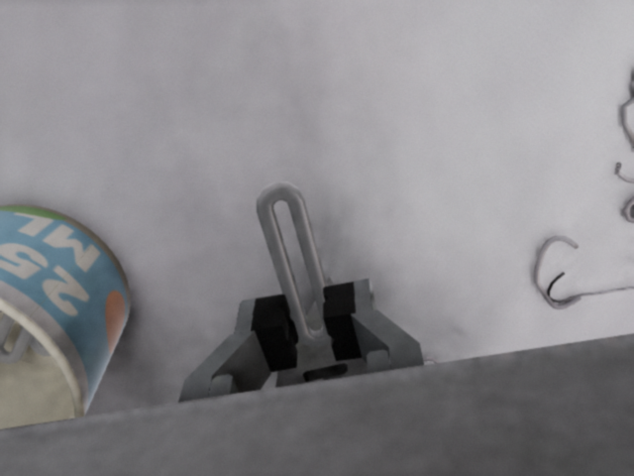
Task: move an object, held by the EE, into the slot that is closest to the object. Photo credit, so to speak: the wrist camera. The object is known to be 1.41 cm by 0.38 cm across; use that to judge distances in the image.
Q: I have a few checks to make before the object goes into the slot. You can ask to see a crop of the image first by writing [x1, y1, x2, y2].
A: [170, 200, 410, 440]
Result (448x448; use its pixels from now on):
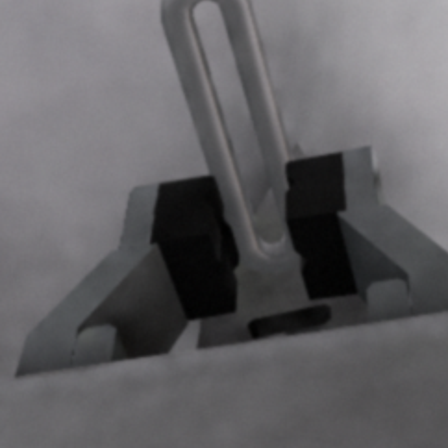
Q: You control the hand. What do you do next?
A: Swing the object's rear end 3 degrees left and 5 degrees away from the camera, pivoting on its leading end. Roll it 10 degrees clockwise, as seen from its rear end. Move the object 2.2 mm left and 4.6 mm towards the camera. Then push it straight in.
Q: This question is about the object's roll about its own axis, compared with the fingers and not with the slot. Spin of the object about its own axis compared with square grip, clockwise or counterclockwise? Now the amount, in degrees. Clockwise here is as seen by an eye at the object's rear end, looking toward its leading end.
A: counterclockwise, 10 degrees
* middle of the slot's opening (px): [288, 321]
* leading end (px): [281, 268]
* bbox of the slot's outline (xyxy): [245, 302, 331, 340]
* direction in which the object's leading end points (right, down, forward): [0.22, 0.84, 0.49]
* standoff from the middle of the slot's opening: 7.9 mm
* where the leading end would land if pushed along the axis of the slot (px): [294, 302]
